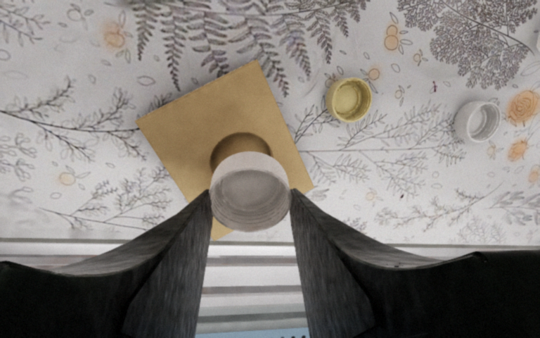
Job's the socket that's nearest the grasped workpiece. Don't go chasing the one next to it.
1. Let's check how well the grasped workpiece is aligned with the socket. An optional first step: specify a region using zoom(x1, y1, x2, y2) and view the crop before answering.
zoom(160, 80, 320, 240)
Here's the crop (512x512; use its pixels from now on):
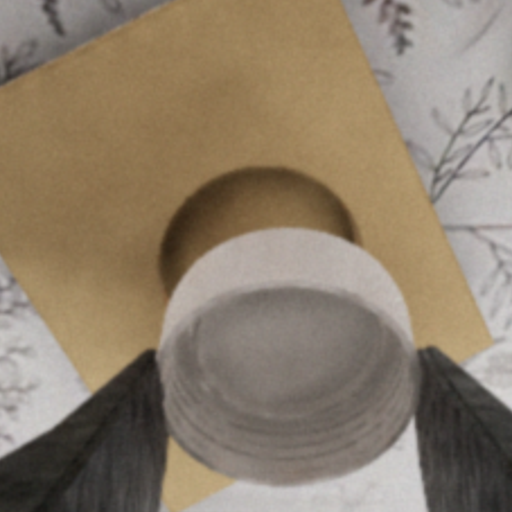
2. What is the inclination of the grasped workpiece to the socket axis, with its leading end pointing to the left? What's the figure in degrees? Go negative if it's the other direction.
-13
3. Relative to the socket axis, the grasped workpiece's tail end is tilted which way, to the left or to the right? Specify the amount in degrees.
left, 13°
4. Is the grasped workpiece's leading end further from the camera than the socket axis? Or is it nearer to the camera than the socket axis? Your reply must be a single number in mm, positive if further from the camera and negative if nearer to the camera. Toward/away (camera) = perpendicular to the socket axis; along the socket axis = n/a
+0.6
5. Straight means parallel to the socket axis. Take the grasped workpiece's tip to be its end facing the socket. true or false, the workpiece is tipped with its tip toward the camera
true
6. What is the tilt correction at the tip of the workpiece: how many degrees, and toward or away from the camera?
12° away from the camera
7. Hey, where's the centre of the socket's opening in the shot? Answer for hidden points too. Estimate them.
(263, 268)
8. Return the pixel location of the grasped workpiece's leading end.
(287, 327)
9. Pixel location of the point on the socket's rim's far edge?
(299, 356)
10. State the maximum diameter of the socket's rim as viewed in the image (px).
208 px
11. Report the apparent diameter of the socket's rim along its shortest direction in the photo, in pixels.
196 px
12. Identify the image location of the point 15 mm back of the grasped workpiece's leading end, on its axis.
(288, 385)
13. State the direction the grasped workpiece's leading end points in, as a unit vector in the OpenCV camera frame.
[-0.07, -0.55, 0.83]
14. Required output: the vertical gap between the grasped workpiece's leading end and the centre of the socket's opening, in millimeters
32.7 mm
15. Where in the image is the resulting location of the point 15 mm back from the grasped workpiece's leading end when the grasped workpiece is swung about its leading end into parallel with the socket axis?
(301, 362)
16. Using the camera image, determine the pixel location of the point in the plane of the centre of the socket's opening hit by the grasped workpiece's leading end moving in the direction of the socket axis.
(264, 271)
